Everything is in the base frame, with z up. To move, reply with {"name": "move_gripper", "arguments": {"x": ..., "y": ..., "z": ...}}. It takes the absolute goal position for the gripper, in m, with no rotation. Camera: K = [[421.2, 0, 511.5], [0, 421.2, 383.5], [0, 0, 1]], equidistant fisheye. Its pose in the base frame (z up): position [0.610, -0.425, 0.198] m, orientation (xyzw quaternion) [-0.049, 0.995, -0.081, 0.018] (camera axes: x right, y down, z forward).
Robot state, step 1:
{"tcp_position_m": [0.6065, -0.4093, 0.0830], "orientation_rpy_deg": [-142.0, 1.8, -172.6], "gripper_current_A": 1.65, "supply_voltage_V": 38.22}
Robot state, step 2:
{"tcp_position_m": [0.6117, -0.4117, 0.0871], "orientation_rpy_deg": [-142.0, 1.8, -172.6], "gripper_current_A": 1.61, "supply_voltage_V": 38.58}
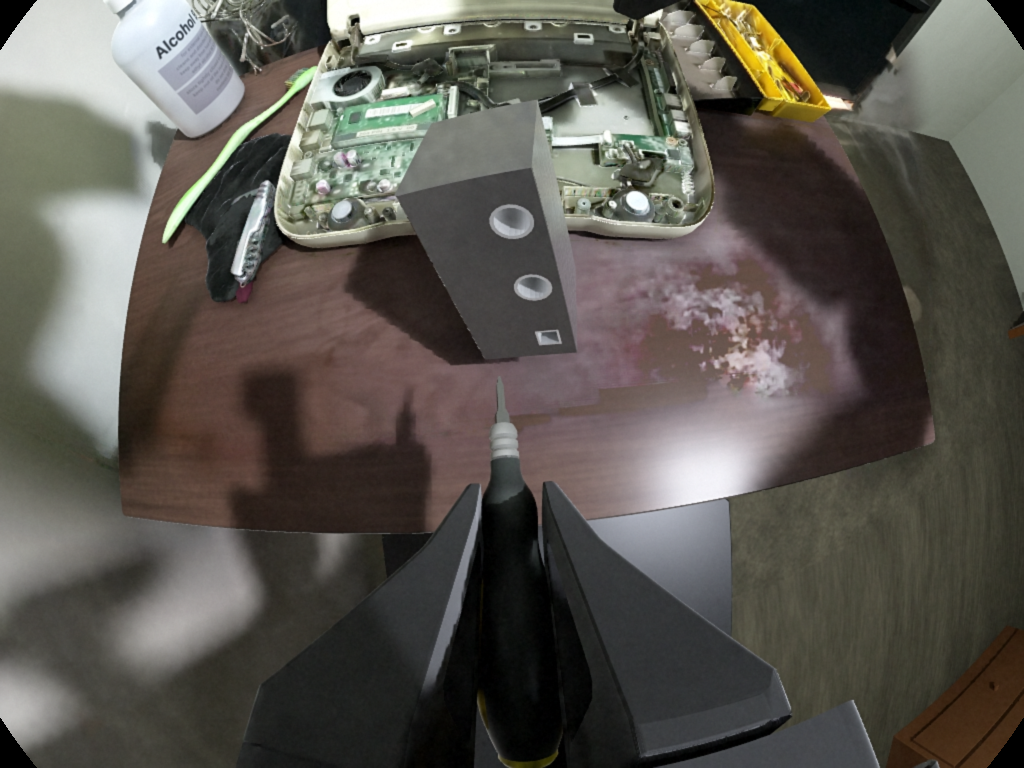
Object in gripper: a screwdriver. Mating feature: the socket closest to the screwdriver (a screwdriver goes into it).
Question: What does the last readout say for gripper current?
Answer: 1.61 A

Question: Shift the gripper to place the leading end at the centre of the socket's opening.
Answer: {"name": "move_gripper", "arguments": {"x": 0.6046, "y": -0.4448, "z": 0.0752}}
